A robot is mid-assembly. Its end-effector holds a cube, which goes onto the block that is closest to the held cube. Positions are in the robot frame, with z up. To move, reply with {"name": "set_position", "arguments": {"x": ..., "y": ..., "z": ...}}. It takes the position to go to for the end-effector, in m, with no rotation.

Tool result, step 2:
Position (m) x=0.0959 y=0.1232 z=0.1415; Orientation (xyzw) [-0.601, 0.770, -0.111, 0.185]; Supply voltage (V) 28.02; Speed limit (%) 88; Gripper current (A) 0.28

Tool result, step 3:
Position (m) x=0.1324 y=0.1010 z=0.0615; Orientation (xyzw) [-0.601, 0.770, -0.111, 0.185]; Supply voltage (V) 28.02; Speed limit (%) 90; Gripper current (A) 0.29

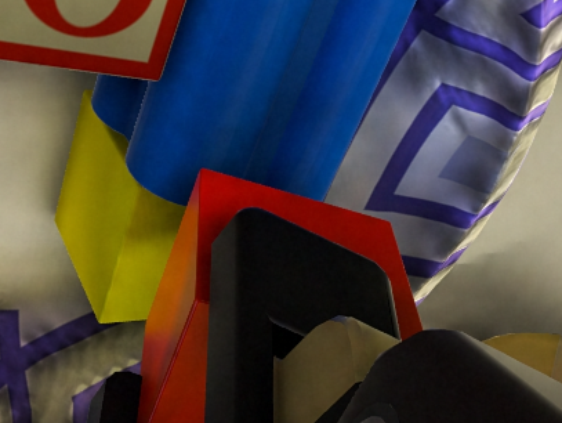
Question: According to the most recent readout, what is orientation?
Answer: [-0.601, 0.770, -0.111, 0.185]
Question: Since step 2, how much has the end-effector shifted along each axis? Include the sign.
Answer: x=0.0365 y=-0.0222 z=-0.0800
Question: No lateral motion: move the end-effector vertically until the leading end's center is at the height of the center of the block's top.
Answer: {"name": "set_position", "arguments": {"x": 0.1324, "y": 0.1010, "z": 0.0441}}
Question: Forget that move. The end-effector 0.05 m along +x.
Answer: {"name": "set_position", "arguments": {"x": 0.1824, "y": 0.1010, "z": 0.0615}}
